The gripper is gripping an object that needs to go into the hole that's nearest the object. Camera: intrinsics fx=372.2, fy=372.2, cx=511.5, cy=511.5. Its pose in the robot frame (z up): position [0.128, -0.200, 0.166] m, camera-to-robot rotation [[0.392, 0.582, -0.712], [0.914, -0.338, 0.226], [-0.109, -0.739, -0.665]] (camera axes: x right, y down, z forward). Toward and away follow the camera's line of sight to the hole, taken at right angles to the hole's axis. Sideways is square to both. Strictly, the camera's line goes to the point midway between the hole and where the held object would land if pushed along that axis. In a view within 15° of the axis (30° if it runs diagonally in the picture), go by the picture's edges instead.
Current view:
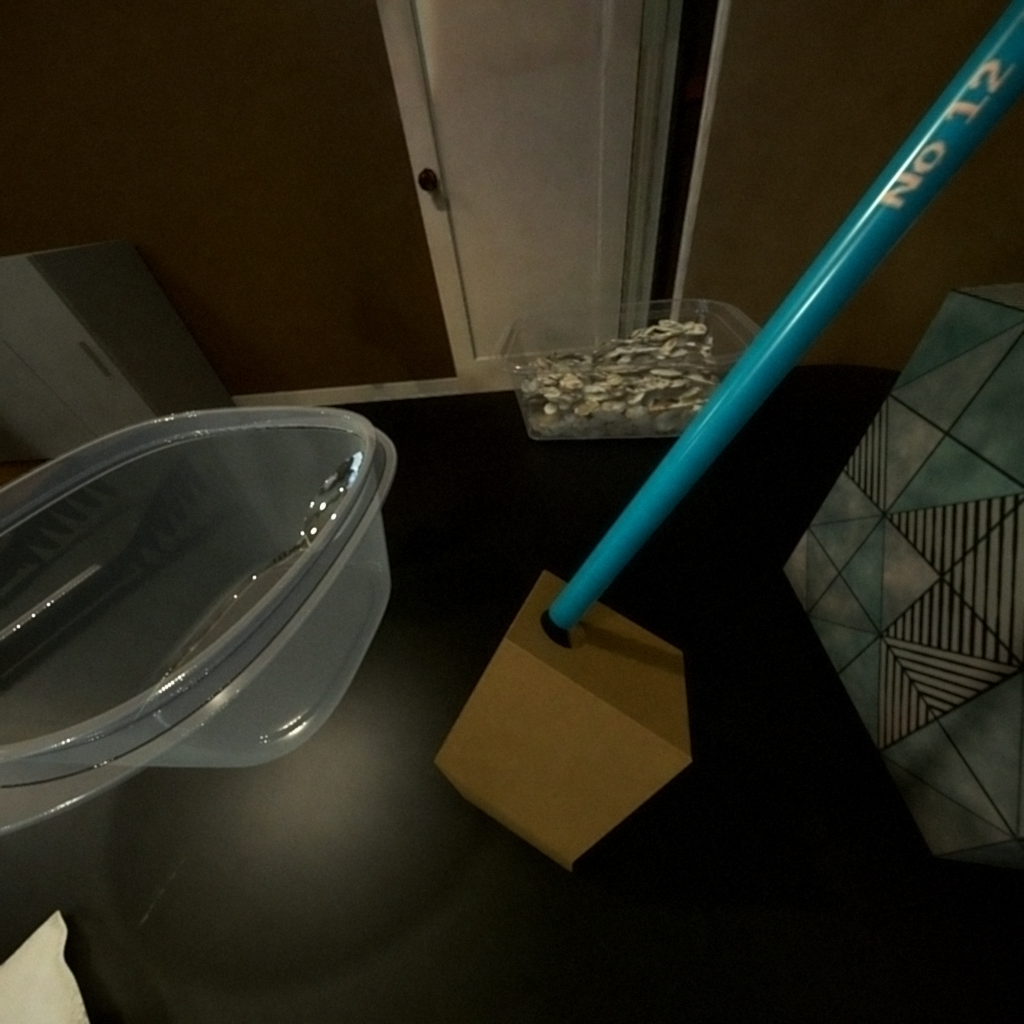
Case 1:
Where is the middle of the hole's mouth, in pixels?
[562, 628]

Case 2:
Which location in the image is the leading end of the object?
[560, 619]

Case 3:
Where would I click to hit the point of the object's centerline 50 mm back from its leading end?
[695, 450]

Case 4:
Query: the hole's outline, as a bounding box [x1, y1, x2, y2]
[540, 608, 585, 649]

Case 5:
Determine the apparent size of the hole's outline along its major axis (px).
52 px

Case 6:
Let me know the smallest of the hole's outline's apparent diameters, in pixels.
31 px

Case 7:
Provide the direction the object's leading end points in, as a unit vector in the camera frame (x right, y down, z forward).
[-0.44, 0.76, 0.47]

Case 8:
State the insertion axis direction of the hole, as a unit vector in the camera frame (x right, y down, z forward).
[-0.38, 0.81, 0.45]

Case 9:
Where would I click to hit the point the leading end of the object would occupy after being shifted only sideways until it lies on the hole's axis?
[565, 624]

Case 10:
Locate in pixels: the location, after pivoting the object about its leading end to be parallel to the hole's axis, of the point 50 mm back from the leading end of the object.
[677, 439]

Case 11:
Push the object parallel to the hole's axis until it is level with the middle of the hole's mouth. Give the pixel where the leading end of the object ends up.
[557, 622]

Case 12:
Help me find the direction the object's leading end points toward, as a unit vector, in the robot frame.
[-0.07, -0.55, -0.83]

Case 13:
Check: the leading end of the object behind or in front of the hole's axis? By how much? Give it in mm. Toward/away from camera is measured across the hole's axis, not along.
behind, 1 mm

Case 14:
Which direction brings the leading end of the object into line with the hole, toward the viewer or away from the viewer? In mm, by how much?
toward, 1 mm

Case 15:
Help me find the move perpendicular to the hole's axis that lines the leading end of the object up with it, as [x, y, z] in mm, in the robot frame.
[1.7, 0.5, -0.3]

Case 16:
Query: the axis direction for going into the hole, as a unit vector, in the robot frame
[0.00, -0.52, -0.85]

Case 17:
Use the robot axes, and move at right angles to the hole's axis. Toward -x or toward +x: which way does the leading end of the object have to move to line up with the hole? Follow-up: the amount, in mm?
+x, 2 mm

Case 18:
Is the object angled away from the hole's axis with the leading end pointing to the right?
no

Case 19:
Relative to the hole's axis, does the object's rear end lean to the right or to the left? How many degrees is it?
right, 4 deg
